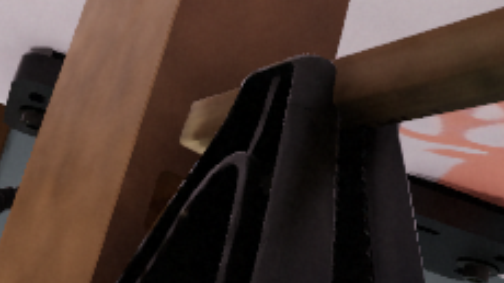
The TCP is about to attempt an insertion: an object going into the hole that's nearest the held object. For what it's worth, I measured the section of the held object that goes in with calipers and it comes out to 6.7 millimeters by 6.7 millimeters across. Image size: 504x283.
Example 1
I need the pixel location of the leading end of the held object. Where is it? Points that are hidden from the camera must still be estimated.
(202, 132)
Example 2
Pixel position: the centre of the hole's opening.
(179, 209)
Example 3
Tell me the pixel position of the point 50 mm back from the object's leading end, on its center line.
(439, 71)
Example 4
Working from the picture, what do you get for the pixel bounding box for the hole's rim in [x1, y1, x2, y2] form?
[141, 167, 214, 252]
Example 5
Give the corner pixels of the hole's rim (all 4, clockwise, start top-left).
(160, 167), (214, 190), (197, 252), (141, 230)
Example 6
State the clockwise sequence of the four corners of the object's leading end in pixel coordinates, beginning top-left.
(190, 100), (229, 120), (214, 163), (175, 144)
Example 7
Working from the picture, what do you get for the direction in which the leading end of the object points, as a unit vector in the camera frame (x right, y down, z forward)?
[-0.50, 0.24, 0.83]
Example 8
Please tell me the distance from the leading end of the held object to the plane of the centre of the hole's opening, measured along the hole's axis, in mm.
8 mm
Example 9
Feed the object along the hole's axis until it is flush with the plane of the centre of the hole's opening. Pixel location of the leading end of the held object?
(175, 140)
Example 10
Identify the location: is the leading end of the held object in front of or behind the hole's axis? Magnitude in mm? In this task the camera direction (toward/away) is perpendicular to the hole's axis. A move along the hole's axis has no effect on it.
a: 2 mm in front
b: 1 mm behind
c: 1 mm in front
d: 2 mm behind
d
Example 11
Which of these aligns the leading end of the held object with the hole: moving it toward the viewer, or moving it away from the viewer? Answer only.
toward
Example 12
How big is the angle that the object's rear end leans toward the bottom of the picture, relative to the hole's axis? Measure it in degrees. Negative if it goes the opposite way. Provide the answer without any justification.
1
